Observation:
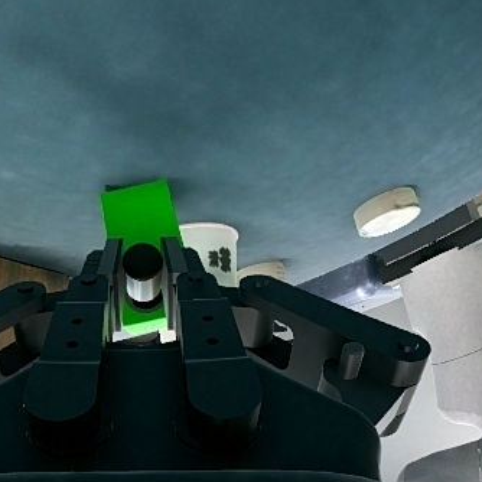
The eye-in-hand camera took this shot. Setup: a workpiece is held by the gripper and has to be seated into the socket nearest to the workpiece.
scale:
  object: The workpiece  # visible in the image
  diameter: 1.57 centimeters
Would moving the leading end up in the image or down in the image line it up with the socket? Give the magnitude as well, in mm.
0.8 mm down
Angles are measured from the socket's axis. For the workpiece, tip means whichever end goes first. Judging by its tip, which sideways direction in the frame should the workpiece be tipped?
Right
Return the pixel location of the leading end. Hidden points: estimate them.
[143, 284]
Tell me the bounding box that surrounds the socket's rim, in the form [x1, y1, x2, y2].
[128, 274, 164, 309]
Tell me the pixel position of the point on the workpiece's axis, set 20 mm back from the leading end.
[142, 271]
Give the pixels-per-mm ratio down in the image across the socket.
2.1
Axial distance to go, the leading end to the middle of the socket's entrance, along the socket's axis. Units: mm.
Unclear when looking along the axis: probably 5 to 24 mm. A side view would help.
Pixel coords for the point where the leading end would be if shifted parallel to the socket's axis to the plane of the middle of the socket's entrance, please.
[145, 290]
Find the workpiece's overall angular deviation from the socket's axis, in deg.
4
